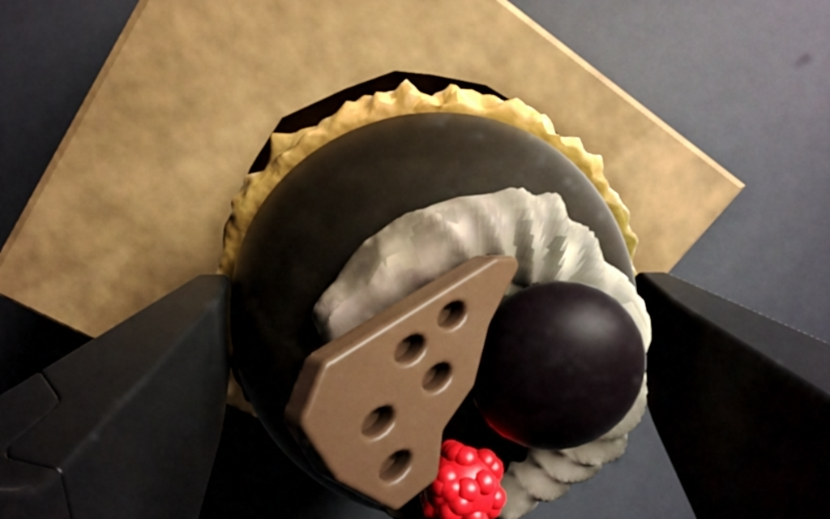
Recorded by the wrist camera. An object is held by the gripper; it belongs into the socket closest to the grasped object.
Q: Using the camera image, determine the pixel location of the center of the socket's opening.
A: [411, 252]
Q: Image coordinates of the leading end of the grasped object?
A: [424, 287]
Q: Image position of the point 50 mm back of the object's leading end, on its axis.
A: [478, 493]
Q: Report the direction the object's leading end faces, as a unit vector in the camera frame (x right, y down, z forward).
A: [-0.09, -0.37, 0.93]
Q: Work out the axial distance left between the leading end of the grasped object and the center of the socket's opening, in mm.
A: 22 mm
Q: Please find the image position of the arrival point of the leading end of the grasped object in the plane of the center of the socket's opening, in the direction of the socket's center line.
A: [409, 232]
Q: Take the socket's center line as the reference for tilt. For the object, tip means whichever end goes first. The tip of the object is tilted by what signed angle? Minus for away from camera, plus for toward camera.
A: -4°
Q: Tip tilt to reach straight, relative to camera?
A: 4° toward the camera.
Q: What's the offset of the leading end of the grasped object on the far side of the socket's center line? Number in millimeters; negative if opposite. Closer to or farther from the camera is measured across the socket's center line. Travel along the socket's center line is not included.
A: -4
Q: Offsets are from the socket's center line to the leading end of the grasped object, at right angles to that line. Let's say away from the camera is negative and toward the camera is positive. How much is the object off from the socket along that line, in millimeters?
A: +4 mm
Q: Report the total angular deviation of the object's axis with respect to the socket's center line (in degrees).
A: 4°
